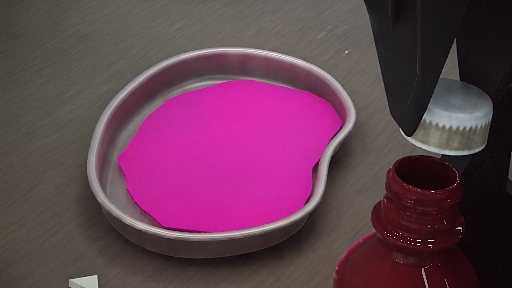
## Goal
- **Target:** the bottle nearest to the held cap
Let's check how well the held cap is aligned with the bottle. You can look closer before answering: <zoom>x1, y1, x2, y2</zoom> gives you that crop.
<zoom>342, 30, 512, 200</zoom>
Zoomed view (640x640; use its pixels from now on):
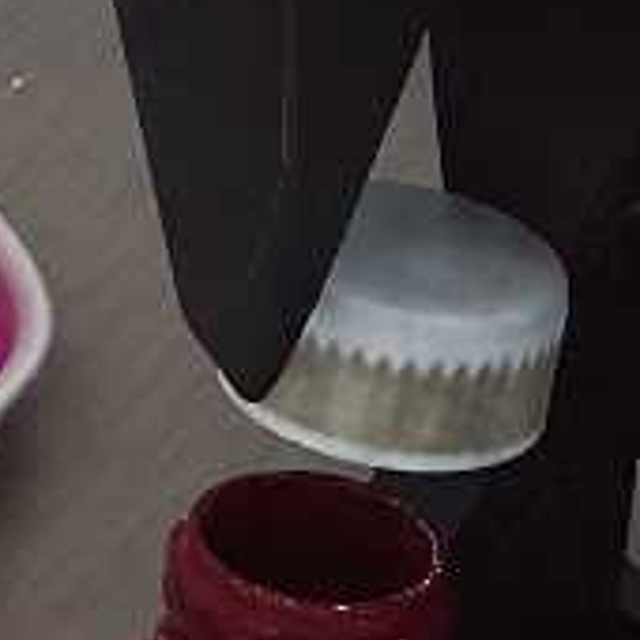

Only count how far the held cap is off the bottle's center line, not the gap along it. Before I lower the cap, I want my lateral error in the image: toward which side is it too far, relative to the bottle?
The right.

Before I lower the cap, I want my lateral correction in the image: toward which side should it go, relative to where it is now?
The left.

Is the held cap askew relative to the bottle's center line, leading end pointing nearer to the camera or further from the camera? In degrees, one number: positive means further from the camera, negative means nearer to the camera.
-3

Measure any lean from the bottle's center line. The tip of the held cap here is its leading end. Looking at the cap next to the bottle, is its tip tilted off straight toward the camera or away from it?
Its tip is tilted off toward the camera.

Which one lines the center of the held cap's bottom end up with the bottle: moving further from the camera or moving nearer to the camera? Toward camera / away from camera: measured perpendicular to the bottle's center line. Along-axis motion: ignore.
nearer

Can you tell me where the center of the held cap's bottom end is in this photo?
x=379, y=393

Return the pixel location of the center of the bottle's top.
x=317, y=537

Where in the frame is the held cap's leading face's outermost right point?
x=543, y=425

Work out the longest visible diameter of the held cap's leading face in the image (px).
331 px

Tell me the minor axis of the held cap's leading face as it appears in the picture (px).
145 px

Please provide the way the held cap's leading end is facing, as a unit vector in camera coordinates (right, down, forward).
[-0.12, 0.88, 0.47]

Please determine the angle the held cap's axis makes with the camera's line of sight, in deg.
64 deg

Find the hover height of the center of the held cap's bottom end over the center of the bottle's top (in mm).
12.0 mm

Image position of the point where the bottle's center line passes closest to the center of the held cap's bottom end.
x=335, y=425

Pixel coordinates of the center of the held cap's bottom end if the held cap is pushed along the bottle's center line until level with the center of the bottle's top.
x=360, y=504
